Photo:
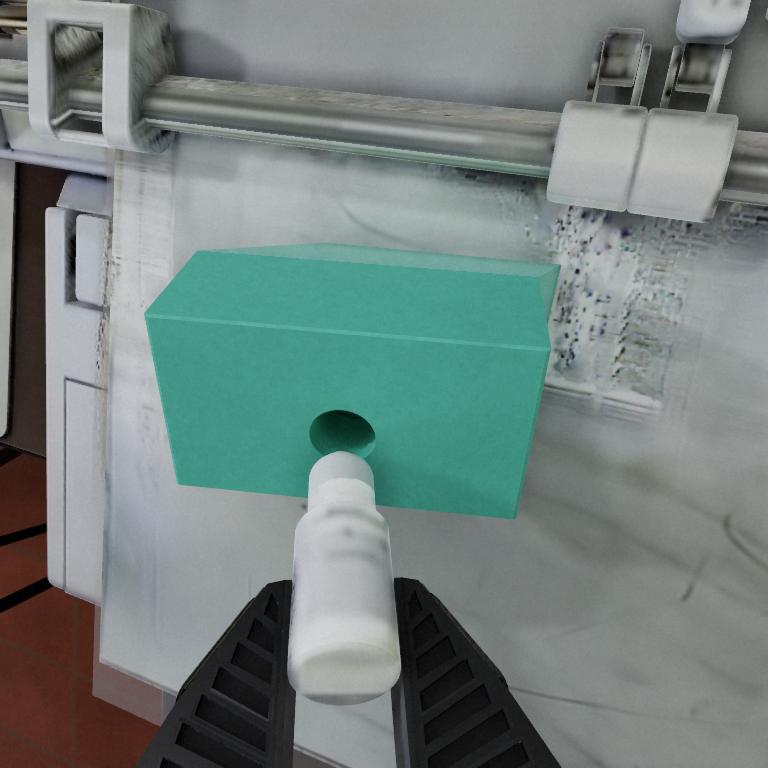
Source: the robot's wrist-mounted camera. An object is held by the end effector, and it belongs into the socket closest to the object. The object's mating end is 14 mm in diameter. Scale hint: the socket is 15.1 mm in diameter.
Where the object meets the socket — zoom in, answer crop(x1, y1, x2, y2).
crop(180, 360, 470, 650)
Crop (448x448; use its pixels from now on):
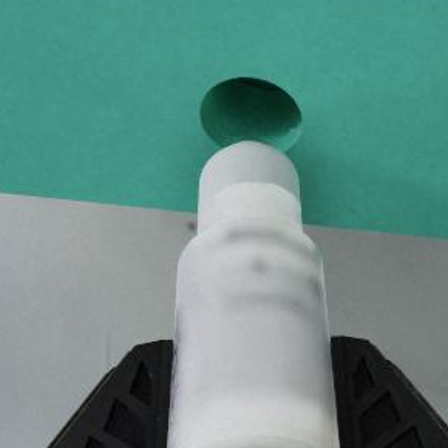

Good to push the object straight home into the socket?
No. Swing the object's back end 10° to the left, pivoting on its leading end. Shift the object 1.0 mm to the left and 4.4 mm toward the viewer. Then push it straight in.

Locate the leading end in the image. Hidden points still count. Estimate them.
(248, 155)

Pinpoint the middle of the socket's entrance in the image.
(250, 119)

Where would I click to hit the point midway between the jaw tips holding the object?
(252, 394)

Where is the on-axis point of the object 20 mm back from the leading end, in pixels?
(250, 260)

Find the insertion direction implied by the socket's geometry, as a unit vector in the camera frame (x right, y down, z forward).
[0.11, -0.56, 0.82]

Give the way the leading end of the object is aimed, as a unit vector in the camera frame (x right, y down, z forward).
[-0.06, -0.58, 0.81]

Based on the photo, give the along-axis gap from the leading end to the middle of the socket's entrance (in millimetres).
3.0

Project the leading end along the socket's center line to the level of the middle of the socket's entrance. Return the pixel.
(252, 142)

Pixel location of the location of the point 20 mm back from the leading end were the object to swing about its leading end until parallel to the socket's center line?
(223, 257)
